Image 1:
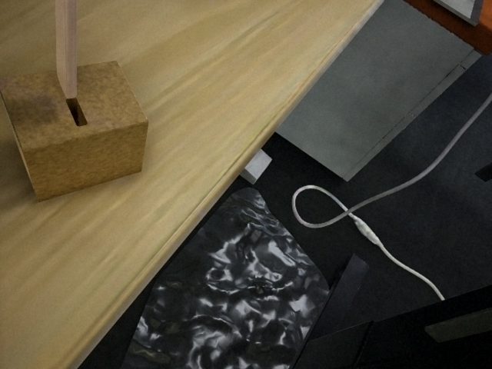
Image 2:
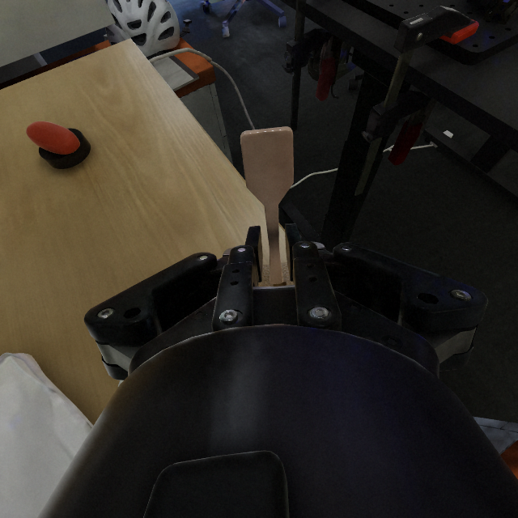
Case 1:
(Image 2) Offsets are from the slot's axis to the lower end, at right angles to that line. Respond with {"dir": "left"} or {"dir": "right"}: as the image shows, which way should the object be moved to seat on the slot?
{"dir": "right"}
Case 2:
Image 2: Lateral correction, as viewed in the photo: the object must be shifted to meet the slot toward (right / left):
Right
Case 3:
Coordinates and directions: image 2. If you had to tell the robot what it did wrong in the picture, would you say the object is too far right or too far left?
I'd say it's too far left.
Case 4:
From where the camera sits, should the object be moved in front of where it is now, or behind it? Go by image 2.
behind
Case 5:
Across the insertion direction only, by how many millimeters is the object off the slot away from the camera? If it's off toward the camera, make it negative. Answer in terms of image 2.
-1.8 mm
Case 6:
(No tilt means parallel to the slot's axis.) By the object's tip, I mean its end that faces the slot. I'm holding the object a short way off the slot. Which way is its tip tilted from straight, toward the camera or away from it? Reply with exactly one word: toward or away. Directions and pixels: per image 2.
toward
